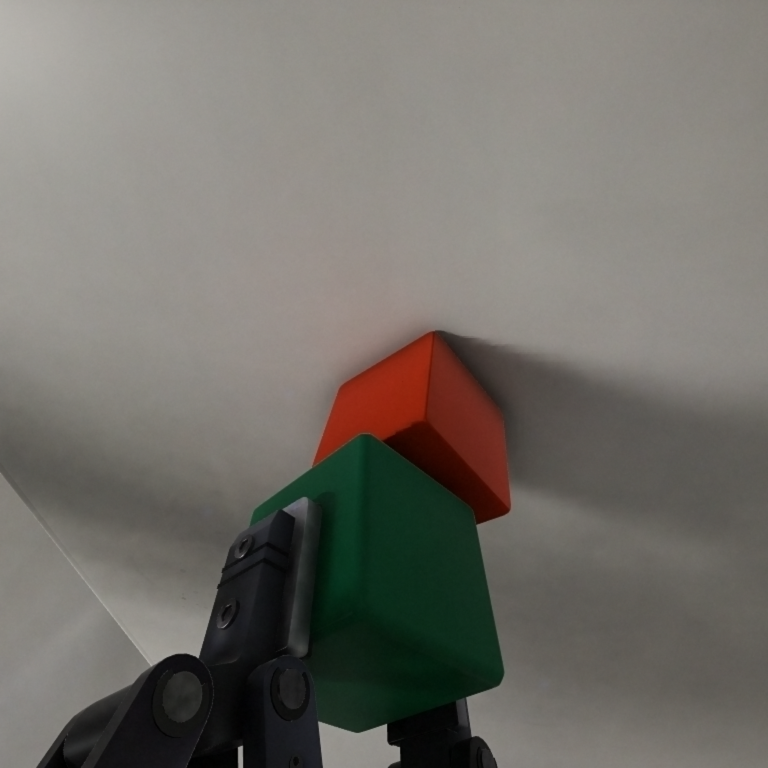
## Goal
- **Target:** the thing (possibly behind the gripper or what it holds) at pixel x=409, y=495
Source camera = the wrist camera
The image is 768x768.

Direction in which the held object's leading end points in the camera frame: [-0.02, -0.61, 0.79]
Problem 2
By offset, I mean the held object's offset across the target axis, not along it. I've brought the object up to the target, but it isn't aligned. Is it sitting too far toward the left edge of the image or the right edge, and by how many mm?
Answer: The left edge, 13.8 mm
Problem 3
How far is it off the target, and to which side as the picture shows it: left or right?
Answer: 13.8 mm to the left
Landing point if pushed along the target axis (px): (368, 485)
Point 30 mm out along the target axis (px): (399, 580)
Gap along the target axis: 9.0 mm
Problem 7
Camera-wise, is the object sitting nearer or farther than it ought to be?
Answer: nearer
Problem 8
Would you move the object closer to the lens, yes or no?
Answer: No
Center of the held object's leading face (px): (363, 507)
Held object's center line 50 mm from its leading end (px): (359, 686)
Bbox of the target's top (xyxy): [306, 418, 513, 553]
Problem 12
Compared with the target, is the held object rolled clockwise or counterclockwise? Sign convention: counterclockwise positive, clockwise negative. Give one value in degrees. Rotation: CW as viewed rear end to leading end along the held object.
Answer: 4
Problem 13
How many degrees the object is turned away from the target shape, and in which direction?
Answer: 4° counterclockwise
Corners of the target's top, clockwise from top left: (306, 477), (425, 418), (513, 513), (397, 553)
